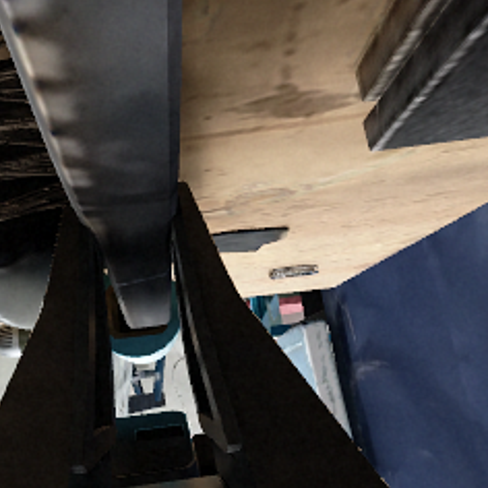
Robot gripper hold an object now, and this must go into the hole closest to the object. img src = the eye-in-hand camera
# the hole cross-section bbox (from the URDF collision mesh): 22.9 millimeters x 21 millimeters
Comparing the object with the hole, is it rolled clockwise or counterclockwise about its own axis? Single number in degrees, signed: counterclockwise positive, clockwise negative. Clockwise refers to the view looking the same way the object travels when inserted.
+1
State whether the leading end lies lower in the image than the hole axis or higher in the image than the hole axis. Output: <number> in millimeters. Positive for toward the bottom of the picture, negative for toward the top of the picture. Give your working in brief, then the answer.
Leading end at [147, 307], hole at [135, 308]
Gap along the axis ≈ 5.7 mm
Pushed straight in, it lands at [147, 309]
Its miss has a component of 1.1 px toward the bottom of the picture
Scale that way ≈ 2.14 px/mm
Offset = 1.1 / 2.14 = 0.5 mm
So: +0.5
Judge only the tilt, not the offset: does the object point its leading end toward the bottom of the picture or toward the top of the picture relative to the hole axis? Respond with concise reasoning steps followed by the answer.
Leading end at [147, 307]
50 mm back along its center line: [140, 270]
If it were straight, that would be at [142, 285]
The difference has a component of 14.6 px toward the top of the picture
At about 2.78 px/mm, that's 14.6 / 2.78 = 5.3 mm
Its back end leans asin(5.3 / 50) = 6° that way, so its leading end points toward the bottom of the picture
So: Down
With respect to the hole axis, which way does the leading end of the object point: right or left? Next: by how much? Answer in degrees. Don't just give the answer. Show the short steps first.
Leading end at [147, 307]
50 mm back along its center line: [140, 270]
If it were straight, that would be at [142, 285]
The difference has a component of 2.1 px left
At about 2.85 px/mm, that's 2.1 / 2.85 = 0.7 mm
Its back end leans asin(0.7 / 50) = 1° that way, so its leading end points right
So: 1 deg right
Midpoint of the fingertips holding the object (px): [128, 198]
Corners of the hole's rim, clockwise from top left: [109, 289], [157, 284], [162, 328], [113, 334]
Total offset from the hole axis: 5.5 mm
